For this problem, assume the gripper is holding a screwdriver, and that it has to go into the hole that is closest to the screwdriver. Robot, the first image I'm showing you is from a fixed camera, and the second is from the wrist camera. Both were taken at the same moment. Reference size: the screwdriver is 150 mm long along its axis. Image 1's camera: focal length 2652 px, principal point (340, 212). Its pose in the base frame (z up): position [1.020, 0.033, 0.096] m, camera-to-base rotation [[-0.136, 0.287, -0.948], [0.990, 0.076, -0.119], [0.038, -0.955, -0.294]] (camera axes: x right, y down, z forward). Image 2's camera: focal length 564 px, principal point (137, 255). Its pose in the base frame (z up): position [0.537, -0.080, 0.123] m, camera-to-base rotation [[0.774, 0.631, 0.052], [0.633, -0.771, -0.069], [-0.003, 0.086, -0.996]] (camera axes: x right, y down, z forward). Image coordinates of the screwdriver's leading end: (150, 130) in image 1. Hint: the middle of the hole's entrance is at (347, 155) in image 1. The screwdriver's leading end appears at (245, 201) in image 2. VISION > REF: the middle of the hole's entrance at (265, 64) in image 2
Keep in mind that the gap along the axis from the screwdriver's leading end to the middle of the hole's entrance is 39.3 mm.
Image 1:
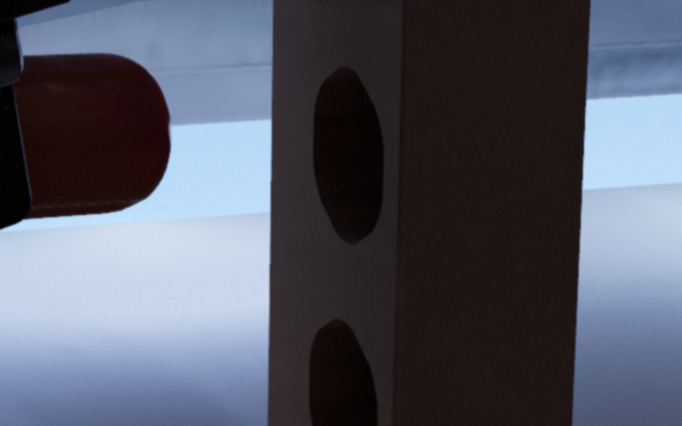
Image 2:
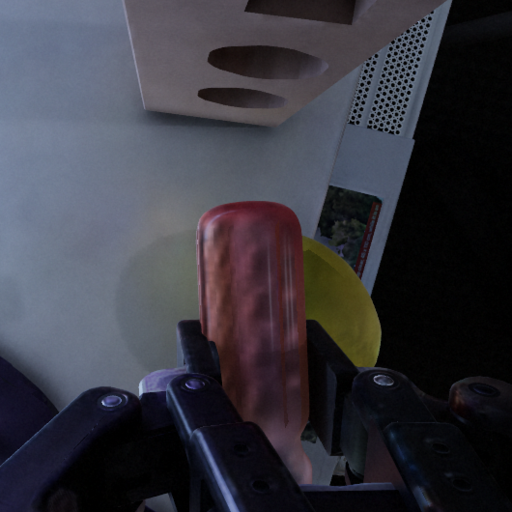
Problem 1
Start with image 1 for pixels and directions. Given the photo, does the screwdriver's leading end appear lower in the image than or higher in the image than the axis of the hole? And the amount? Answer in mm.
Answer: higher, 7.6 mm

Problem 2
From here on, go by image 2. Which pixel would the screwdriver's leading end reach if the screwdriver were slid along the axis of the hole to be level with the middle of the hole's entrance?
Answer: (268, 56)

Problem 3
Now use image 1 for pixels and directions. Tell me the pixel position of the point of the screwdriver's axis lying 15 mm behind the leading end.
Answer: (79, 134)

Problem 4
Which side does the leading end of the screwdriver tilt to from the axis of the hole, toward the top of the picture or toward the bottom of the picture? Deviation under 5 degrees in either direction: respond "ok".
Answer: ok

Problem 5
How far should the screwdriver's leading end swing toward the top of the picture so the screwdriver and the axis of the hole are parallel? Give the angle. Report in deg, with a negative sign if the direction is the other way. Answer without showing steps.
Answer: +1

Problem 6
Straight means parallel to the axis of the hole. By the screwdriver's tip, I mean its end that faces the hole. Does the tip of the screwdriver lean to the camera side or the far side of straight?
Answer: It leans to the far side, by 12°.

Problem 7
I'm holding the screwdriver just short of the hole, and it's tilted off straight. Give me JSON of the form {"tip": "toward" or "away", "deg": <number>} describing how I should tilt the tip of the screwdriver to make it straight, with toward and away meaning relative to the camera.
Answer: {"tip": "toward", "deg": 12}

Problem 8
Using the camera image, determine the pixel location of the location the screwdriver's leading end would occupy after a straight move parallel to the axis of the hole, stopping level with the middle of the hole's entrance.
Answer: (346, 115)

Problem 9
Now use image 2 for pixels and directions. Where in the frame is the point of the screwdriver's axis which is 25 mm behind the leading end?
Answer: (250, 291)

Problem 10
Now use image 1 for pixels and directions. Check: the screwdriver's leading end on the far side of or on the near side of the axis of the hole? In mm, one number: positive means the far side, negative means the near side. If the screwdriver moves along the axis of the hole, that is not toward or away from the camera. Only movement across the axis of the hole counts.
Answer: -1.2

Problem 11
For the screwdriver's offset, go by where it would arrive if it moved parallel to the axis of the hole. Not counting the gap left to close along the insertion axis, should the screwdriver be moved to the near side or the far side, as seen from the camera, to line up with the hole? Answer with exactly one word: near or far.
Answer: far

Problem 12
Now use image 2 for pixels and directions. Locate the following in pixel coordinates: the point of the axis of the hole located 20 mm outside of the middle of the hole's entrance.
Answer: (255, 135)
